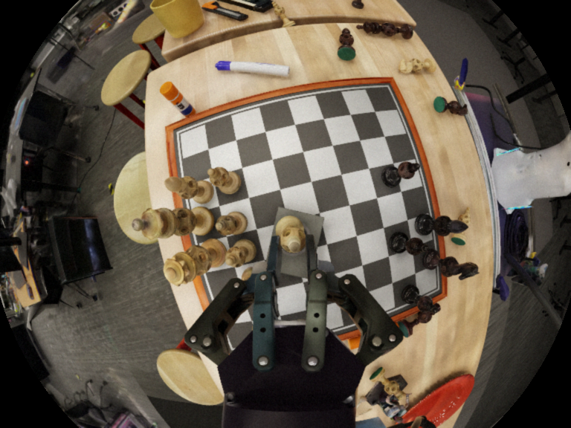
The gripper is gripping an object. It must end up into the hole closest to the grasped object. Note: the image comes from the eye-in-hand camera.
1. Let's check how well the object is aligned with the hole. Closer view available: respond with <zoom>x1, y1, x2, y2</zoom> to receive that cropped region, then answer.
<zoom>240, 180, 340, 280</zoom>
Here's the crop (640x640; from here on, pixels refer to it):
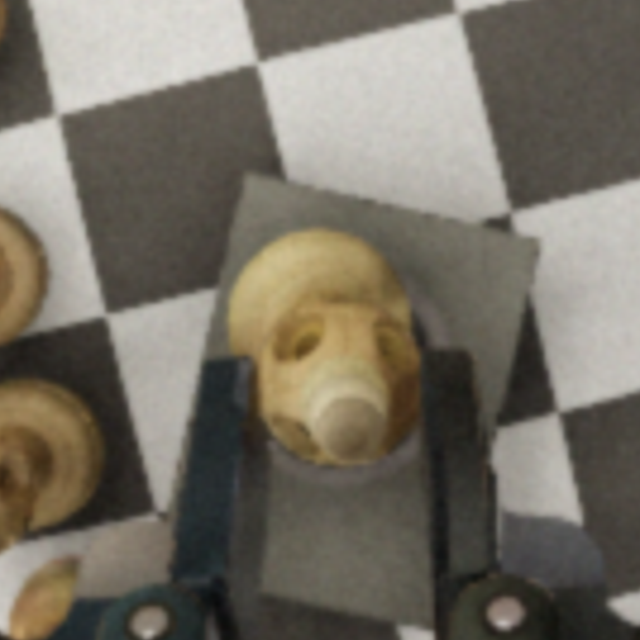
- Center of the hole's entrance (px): [340, 373]
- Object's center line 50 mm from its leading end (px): [345, 396]
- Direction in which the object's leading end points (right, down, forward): [-0.05, -0.12, 0.99]
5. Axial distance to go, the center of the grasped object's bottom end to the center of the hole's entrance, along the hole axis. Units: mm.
Unclear from nearly end-on: roughly 2 to 25 mm. A side view would help.
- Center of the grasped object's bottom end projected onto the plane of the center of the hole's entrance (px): [316, 315]
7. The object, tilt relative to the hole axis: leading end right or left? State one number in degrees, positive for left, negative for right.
4
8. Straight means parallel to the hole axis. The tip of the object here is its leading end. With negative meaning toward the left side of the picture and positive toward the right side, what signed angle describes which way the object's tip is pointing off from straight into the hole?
-4°
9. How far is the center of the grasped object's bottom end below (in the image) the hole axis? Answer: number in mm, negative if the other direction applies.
-10
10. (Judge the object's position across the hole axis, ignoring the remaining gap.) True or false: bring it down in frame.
True
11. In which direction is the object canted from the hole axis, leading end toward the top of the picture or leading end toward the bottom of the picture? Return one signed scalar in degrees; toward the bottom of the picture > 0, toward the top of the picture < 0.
-8
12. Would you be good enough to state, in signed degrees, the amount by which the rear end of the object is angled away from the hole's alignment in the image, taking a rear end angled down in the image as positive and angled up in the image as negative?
+8°
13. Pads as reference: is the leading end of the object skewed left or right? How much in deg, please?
Left, 8°
